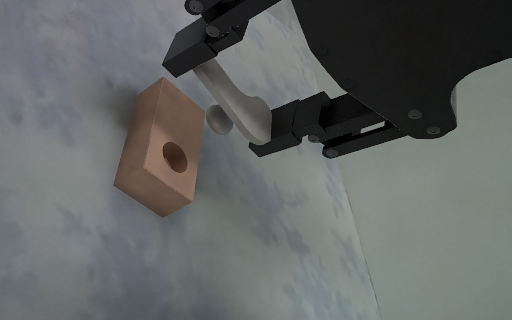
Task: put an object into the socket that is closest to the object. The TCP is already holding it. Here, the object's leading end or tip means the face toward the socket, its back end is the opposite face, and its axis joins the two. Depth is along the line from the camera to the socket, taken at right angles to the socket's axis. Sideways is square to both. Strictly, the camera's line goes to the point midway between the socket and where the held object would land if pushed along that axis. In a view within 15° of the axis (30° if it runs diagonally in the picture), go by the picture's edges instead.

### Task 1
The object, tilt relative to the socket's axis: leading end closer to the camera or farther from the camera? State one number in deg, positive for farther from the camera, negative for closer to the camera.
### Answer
-0.3
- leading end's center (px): (212, 124)
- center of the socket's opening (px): (175, 157)
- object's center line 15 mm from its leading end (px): (241, 106)
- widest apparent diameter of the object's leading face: 28 px
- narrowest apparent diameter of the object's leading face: 14 px
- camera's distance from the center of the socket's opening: 23.2 cm
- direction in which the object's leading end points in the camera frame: [-0.77, 0.41, 0.48]
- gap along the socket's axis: 22.8 mm
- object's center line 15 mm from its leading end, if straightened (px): (241, 106)
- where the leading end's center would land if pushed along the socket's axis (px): (171, 148)
